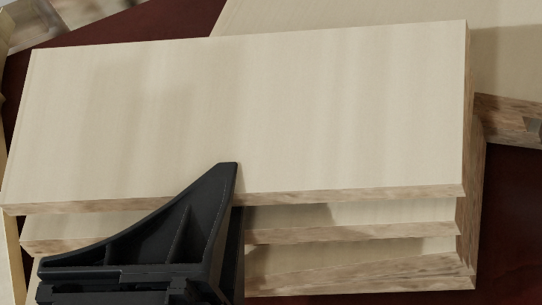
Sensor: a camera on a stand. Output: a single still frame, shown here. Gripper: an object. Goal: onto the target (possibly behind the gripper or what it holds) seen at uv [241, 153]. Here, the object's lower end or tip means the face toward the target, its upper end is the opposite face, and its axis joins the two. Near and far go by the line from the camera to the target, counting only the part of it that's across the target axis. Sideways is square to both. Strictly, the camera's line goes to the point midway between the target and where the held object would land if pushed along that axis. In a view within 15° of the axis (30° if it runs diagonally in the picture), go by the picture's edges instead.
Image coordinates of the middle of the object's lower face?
[240, 125]
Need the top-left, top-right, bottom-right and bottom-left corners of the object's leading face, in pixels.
[42, 62], [470, 34], [466, 196], [9, 216]
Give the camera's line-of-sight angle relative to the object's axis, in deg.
35°
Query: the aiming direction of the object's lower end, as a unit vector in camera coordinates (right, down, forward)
[0.20, 0.51, 0.83]
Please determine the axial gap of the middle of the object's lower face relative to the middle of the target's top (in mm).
19.9 mm
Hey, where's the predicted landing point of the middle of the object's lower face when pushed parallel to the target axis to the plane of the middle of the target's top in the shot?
[251, 143]
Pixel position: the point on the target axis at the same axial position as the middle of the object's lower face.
[230, 135]
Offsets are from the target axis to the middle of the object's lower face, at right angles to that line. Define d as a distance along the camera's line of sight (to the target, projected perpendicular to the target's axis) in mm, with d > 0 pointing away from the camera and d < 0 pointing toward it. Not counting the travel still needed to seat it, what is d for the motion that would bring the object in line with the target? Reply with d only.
-2.6
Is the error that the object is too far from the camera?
Yes
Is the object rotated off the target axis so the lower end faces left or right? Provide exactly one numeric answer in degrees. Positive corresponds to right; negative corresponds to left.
-1
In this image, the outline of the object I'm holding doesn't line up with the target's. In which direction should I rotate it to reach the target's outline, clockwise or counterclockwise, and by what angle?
Clockwise, 2°.
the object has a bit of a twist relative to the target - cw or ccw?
ccw
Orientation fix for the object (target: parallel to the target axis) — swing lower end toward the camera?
Yes
